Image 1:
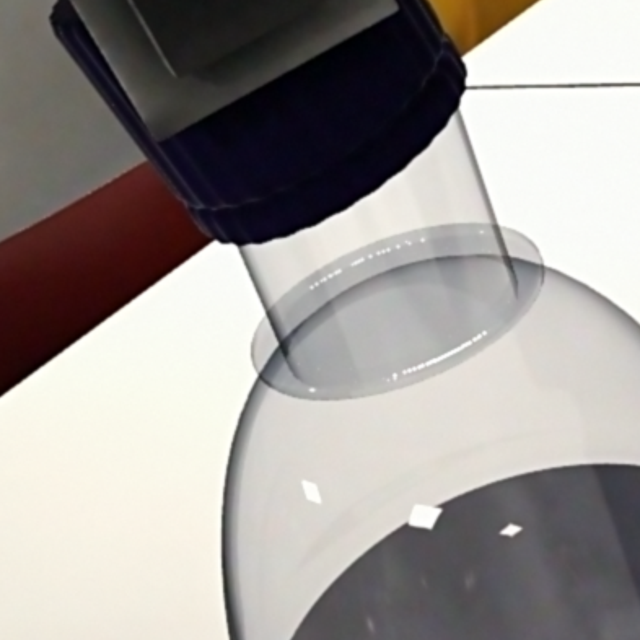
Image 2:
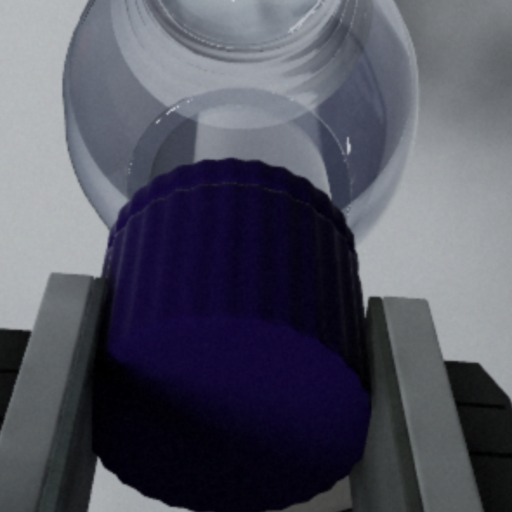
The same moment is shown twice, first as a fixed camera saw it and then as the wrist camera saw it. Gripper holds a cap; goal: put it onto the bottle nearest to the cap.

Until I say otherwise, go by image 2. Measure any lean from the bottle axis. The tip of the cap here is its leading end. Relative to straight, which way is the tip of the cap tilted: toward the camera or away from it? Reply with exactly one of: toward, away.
toward
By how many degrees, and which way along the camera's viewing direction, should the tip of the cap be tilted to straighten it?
12.6° away from the camera
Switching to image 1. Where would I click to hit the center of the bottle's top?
(394,298)
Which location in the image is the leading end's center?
(336,147)
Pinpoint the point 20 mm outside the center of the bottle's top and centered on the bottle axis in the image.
(327,122)
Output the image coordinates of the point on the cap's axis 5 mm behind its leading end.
(308,106)
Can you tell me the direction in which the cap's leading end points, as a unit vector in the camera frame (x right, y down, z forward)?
[0.46, 0.75, 0.48]
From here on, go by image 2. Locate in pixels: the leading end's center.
(231,255)
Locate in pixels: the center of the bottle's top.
(238,195)
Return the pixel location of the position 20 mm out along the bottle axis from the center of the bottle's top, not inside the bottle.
(236,268)
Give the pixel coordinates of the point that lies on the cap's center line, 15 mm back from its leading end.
(228,349)
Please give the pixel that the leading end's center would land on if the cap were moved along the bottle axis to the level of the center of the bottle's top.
(233,194)
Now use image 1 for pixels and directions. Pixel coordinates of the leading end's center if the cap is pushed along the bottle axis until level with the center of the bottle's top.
(393,295)
